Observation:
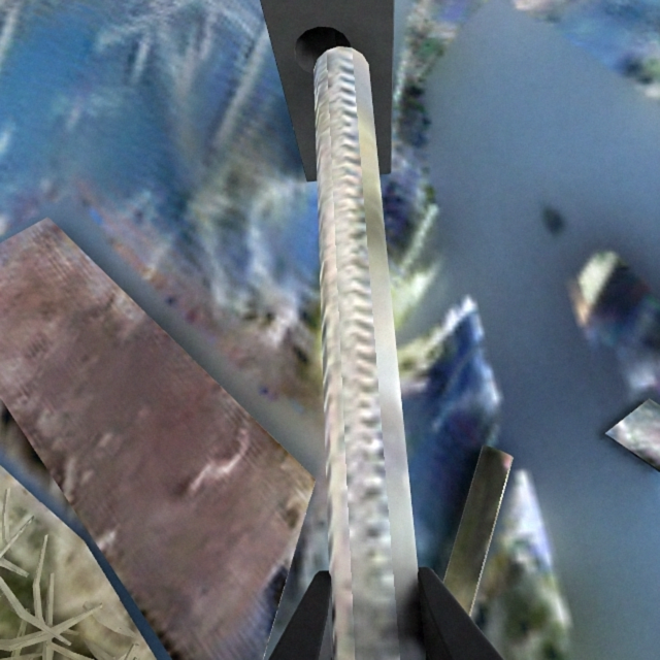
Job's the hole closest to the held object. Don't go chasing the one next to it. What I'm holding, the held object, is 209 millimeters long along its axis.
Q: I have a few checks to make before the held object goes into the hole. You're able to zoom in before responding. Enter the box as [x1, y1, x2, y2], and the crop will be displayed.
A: [140, 0, 450, 310]
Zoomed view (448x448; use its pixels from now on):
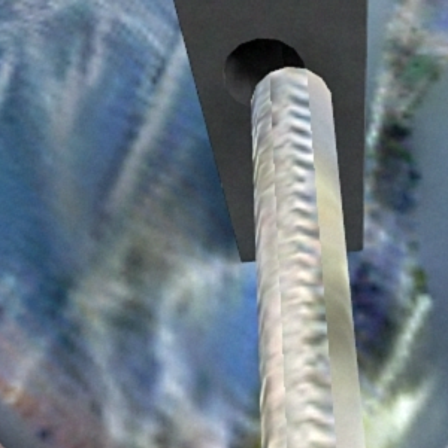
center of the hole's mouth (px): [263, 75]
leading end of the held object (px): [291, 104]
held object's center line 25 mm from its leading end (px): [296, 187]
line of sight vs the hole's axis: 43°
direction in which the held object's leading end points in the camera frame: [-0.03, -0.91, 0.41]
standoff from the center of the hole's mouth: 10.8 mm
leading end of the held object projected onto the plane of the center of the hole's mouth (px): [289, 66]
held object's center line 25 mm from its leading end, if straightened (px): [297, 197]
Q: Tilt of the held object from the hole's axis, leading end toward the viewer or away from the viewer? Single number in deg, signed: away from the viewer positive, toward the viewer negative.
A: 6
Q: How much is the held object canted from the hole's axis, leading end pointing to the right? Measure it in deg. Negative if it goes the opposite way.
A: 0
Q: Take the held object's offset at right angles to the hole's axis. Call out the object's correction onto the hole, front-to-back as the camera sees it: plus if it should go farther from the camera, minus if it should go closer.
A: +1.8 mm
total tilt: 6°
